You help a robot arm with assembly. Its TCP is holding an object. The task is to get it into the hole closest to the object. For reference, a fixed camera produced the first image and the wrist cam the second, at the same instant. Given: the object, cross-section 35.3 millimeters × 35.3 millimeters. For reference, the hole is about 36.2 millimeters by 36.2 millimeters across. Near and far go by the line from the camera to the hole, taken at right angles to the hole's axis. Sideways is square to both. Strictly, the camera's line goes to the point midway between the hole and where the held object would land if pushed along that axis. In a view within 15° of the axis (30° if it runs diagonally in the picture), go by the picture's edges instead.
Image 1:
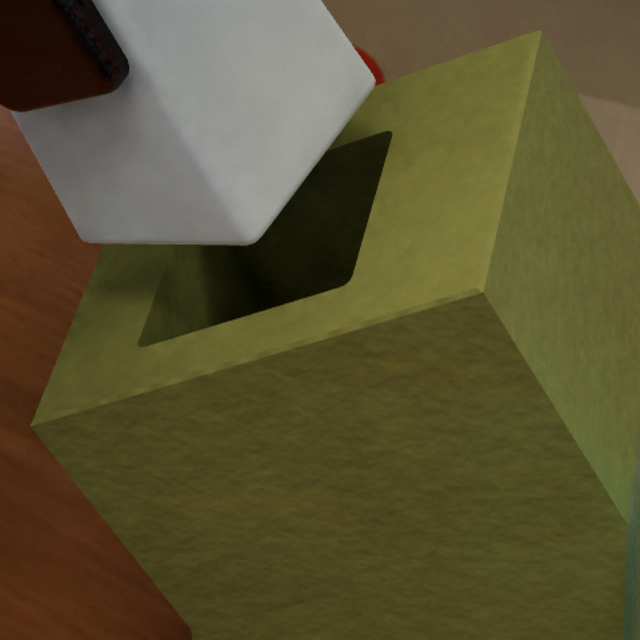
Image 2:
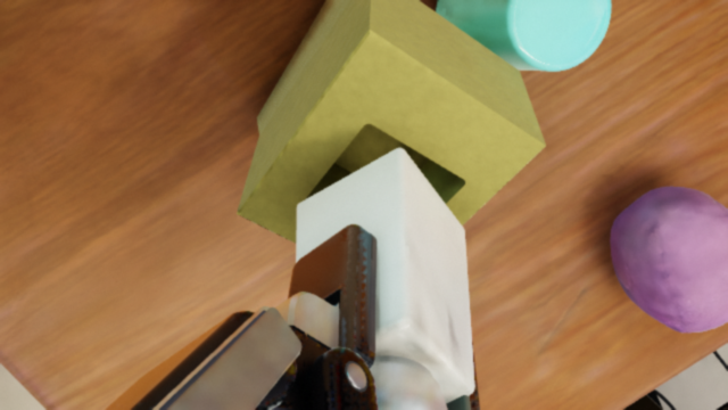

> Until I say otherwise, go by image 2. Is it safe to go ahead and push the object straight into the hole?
No. Turn the object 21.7° counterclockwise, as seen from its rear end. Shift the object 1.6 mm away from the camera. Then guide it straight in.
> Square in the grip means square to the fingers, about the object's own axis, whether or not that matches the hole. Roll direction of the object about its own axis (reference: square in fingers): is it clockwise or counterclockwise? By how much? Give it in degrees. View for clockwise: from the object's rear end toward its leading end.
8.9° clockwise
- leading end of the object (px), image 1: (231, 164)
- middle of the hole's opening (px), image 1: (266, 237)
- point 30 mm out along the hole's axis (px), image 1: (160, 80)
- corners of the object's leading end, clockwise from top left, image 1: (207, 89), (383, 82), (257, 249), (80, 246)
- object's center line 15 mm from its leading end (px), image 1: (180, 84)
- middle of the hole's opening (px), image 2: (382, 193)
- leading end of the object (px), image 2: (381, 216)
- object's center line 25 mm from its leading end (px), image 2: (383, 279)
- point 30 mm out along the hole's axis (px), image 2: (382, 263)
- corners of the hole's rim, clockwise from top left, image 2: (367, 121), (467, 181), (396, 253), (301, 204)
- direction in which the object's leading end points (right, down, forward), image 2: [0.01, -0.61, 0.79]
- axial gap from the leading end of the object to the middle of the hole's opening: 12.9 mm
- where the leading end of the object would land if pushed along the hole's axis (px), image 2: (382, 189)
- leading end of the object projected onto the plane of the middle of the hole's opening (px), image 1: (275, 230)
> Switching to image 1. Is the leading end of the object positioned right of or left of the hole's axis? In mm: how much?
1.6 mm right
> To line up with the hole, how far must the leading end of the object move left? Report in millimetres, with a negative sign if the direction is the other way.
1.6
